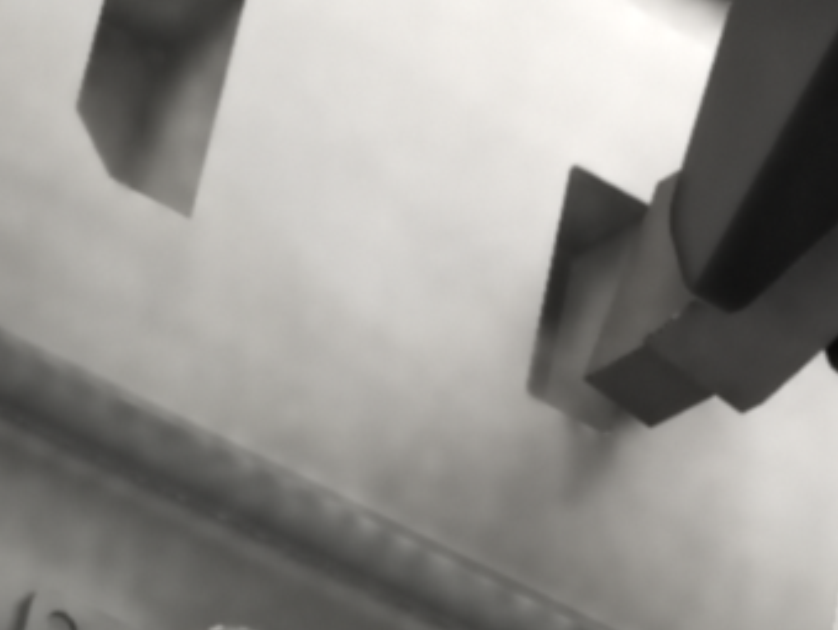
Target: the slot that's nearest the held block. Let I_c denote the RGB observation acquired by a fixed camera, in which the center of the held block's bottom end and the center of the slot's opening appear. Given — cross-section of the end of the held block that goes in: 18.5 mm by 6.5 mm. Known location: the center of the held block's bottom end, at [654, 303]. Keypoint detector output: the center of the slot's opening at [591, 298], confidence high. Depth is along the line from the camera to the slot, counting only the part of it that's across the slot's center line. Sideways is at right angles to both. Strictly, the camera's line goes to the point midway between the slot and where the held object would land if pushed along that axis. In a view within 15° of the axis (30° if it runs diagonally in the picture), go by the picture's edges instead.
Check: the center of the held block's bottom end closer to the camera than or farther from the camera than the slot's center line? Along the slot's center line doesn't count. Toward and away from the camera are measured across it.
Farther
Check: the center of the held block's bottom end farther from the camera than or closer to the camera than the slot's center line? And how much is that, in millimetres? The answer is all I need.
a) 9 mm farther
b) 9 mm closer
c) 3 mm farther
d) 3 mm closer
c
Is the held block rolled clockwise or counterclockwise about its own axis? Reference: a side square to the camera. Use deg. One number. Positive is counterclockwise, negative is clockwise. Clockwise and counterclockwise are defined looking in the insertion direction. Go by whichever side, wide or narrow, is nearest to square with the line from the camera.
32.5
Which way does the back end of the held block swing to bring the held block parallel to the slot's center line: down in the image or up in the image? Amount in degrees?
0.6° up
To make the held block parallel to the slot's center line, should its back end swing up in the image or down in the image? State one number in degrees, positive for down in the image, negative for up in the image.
-0.6
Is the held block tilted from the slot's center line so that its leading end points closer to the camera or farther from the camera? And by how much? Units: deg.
0.6° farther
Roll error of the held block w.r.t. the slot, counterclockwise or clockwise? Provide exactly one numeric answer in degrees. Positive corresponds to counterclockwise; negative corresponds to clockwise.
-9.2
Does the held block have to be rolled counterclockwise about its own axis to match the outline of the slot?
Yes
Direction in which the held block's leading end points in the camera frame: [-0.60, 0.29, 0.74]
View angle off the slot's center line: 42.4°
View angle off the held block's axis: 42.5°
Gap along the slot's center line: 3 mm
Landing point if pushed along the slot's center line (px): [631, 316]
